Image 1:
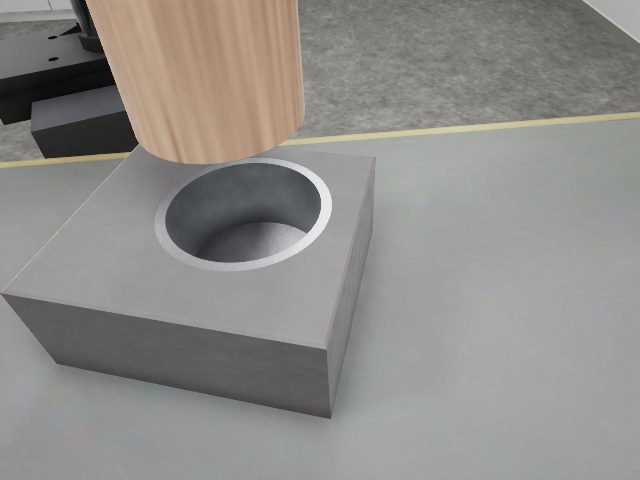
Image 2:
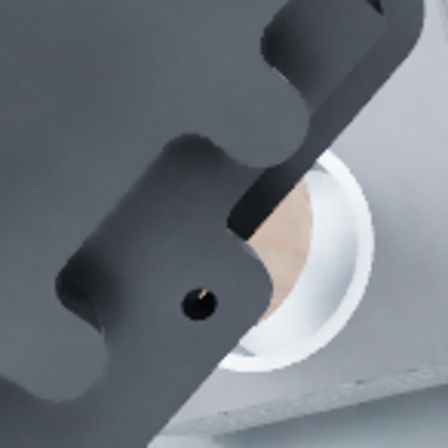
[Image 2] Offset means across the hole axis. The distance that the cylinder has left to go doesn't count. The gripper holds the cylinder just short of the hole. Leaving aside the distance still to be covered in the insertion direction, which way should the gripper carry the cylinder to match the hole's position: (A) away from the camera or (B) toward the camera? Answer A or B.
A
